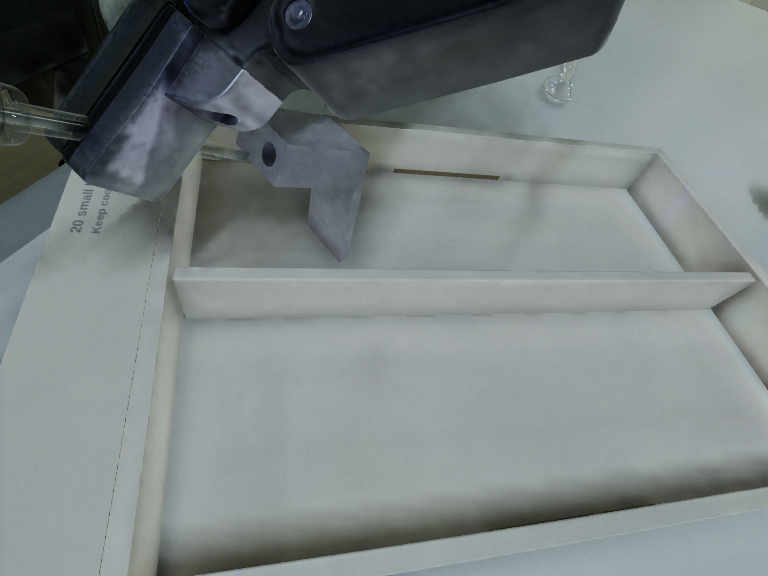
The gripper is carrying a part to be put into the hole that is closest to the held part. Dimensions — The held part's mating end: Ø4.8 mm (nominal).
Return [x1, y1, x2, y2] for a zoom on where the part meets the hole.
[150, 110, 280, 240]
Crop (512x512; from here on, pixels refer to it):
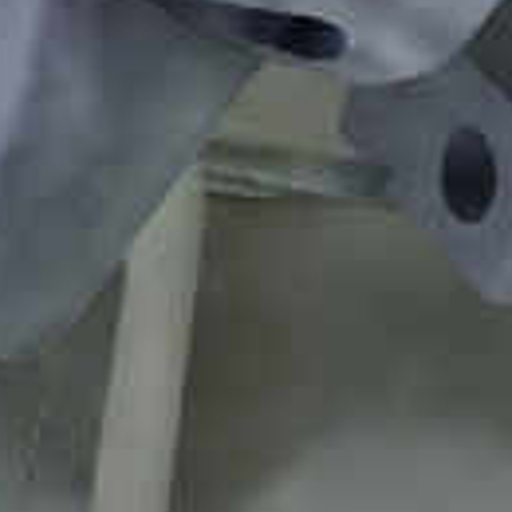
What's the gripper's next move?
Swing the part's back end 3° toward the bottom of the picture and 20° further from the camera, pivoting on its leading end. Shift the part 1.1 mm toward the top of the picture and 4.7 mm nearer to the camera. Then slide it straight in.
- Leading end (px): (385,183)
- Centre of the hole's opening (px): (468,175)
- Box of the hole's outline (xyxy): [441, 125, 495, 223]
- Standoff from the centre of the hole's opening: 4.2 mm
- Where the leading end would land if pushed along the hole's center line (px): (433,187)
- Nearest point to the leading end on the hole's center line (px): (420,170)
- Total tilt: 21°
